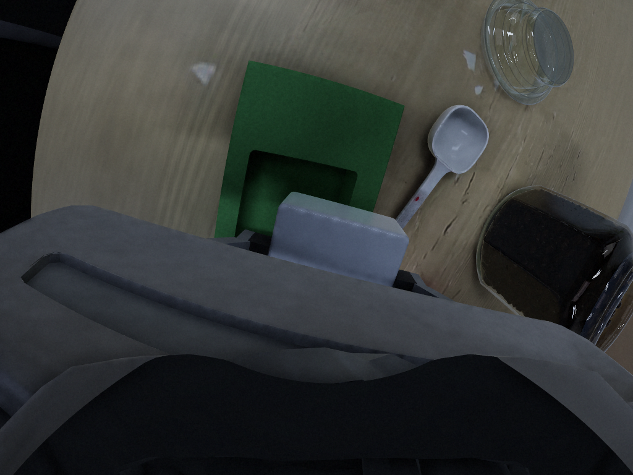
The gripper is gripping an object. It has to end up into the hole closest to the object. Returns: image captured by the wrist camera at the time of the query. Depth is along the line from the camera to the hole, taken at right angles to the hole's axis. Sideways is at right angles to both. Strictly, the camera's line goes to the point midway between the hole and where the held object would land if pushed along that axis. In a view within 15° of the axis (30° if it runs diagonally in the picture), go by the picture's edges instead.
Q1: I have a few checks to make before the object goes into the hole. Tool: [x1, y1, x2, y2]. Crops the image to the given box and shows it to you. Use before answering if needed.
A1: [180, 120, 460, 400]
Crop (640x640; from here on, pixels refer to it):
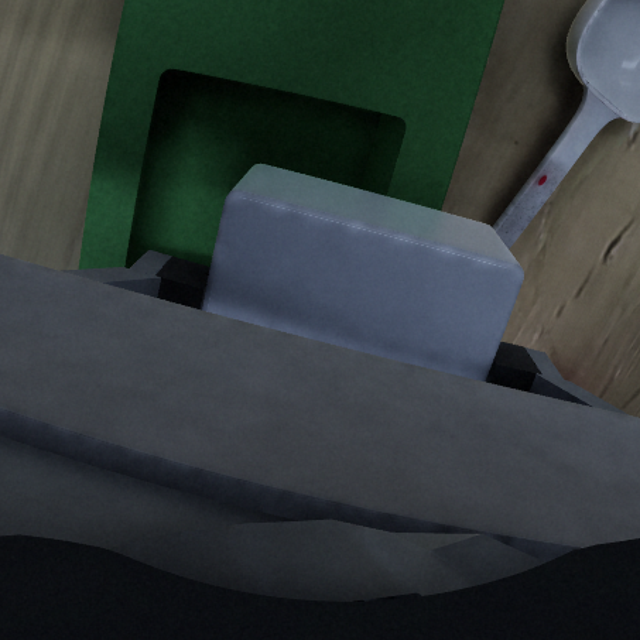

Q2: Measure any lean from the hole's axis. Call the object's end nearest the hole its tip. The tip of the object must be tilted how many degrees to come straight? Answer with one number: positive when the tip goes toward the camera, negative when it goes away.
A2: +13°

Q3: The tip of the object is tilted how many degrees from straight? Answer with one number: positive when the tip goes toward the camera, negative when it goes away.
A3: -13°

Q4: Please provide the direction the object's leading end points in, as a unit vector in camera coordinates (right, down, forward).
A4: [0.06, -0.32, 0.95]

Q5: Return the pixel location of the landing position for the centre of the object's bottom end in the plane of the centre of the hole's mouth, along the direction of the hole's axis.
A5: (328, 283)

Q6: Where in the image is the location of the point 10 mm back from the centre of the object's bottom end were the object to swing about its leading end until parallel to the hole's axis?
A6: (355, 330)

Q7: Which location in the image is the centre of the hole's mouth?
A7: (261, 213)

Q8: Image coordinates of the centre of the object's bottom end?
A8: (343, 308)

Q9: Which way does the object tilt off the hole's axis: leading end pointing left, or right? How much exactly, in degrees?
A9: 12° right

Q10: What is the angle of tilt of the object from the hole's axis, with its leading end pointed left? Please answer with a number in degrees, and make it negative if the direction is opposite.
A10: -12

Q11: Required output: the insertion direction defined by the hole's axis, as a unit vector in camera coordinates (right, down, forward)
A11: [-0.23, -0.41, 0.89]

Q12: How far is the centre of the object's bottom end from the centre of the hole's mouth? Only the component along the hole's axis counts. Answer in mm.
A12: 13.4 mm

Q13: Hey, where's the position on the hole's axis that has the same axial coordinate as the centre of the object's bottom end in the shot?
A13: (271, 234)

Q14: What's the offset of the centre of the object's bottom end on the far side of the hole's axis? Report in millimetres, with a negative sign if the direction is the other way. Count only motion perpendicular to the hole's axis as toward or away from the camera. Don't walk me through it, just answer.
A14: +24.6

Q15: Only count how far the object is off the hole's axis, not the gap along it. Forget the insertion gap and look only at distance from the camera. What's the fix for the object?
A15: Move it toward the camera.

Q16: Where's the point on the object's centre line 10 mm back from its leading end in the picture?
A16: (342, 326)
